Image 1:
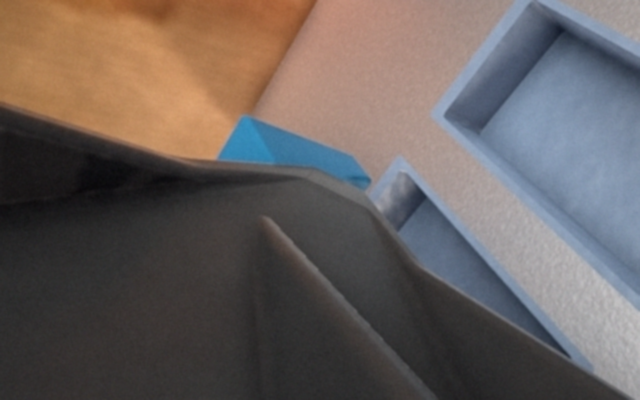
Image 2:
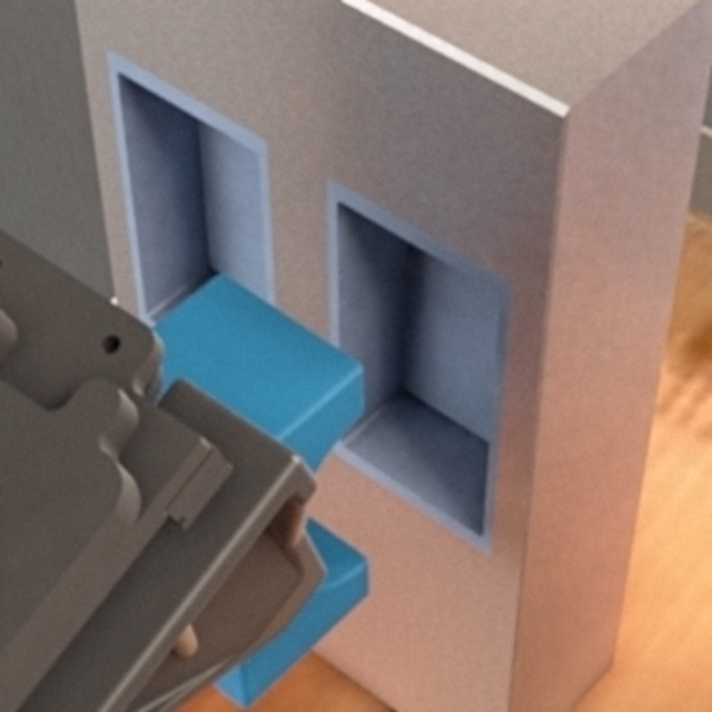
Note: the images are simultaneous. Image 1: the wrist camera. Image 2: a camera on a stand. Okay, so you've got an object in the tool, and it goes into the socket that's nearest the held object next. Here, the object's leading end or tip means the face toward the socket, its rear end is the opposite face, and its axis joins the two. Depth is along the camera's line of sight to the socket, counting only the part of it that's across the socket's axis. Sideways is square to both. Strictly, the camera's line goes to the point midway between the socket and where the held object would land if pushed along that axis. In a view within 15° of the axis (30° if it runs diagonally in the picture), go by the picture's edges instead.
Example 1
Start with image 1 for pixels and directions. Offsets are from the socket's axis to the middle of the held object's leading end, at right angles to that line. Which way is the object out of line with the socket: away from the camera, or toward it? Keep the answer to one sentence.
It is out of line toward the camera.

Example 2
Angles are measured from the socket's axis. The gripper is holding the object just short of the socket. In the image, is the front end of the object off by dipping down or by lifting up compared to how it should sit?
down

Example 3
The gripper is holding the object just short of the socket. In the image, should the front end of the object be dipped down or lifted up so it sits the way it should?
up
